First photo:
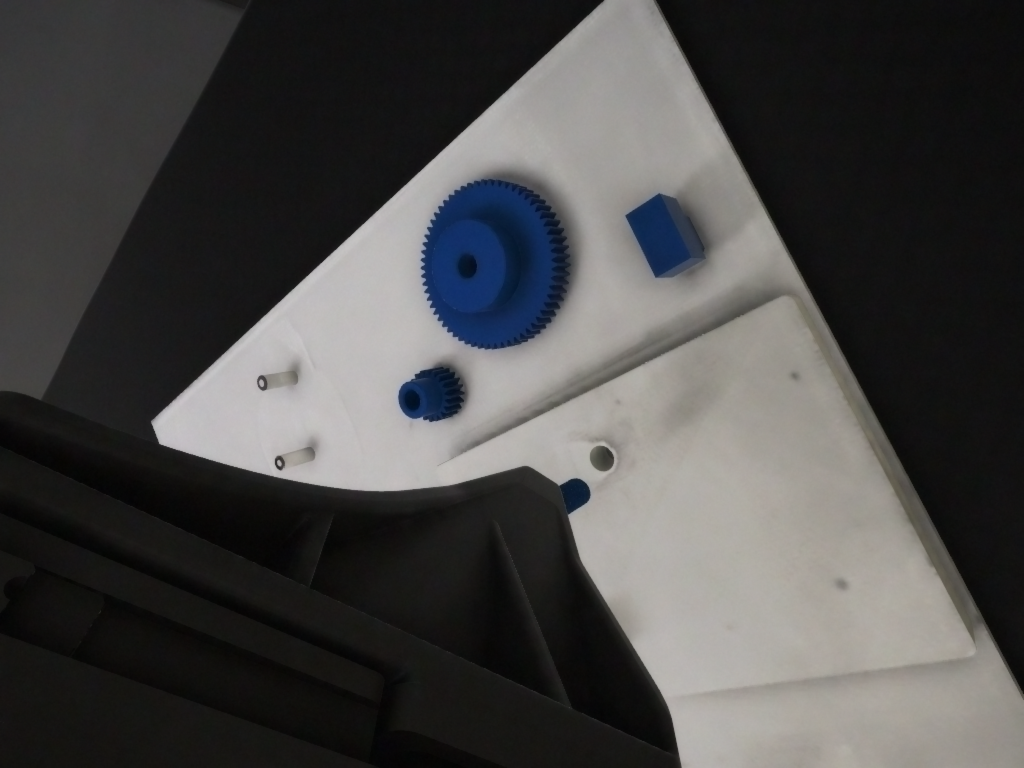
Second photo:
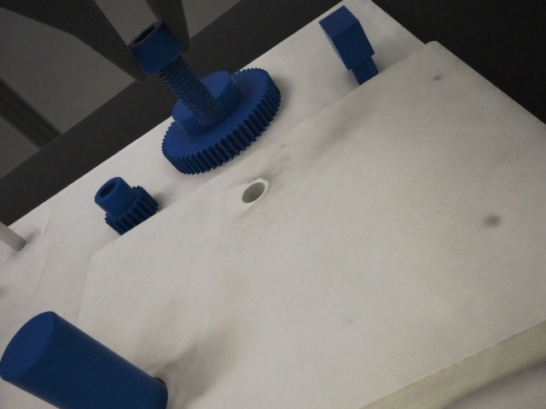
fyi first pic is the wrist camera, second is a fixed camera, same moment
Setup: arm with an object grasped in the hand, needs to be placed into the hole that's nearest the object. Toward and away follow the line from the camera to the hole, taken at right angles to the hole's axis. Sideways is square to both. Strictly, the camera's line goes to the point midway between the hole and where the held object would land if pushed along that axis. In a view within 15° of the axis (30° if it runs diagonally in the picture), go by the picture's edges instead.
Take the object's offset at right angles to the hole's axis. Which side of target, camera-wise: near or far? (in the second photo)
Near.
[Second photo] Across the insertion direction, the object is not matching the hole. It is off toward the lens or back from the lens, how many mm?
Toward the lens, 5.2 mm.
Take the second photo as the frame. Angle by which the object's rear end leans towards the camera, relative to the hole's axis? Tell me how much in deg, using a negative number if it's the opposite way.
-1
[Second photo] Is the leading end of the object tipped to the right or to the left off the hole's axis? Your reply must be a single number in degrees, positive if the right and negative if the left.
1
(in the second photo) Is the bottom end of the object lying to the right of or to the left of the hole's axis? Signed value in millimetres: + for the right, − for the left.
5.0
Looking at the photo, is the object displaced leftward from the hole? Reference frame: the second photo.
No
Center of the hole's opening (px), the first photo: [601, 458]
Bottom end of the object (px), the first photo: [578, 491]
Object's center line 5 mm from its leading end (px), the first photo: [569, 496]
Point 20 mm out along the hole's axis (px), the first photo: [574, 474]
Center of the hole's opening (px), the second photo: [253, 192]
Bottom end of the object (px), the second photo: [211, 115]
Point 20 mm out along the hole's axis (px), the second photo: [217, 149]
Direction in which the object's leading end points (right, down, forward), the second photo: [0.54, 0.63, 0.55]
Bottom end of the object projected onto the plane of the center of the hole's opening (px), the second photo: [270, 189]
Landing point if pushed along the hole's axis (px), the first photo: [621, 462]
